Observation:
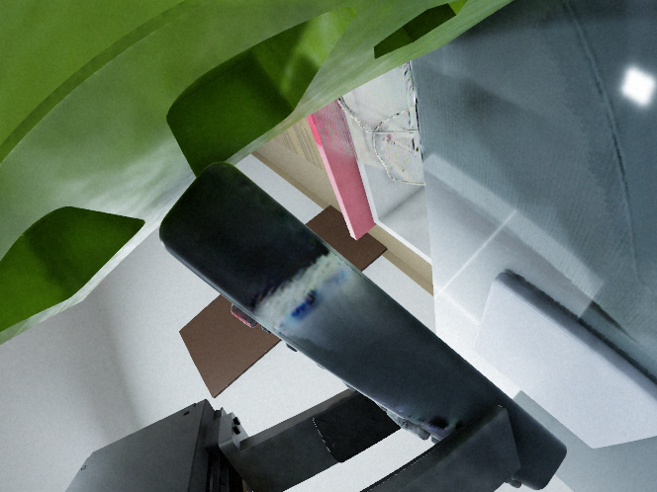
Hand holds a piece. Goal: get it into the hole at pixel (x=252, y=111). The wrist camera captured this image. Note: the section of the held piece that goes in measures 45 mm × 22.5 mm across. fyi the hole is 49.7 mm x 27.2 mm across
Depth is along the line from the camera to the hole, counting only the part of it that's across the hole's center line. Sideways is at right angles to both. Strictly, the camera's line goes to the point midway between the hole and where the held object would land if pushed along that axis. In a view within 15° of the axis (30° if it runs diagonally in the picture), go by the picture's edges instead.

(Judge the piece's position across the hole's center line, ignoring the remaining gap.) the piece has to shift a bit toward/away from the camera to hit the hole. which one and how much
toward, 31.8 mm
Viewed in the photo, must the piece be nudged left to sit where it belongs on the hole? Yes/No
No
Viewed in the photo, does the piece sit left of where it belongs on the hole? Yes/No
Yes
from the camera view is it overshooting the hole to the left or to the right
to the left
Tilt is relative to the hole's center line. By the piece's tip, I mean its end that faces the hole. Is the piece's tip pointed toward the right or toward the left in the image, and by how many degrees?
Toward the left, 13°
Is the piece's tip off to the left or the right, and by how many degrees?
The left, 13°
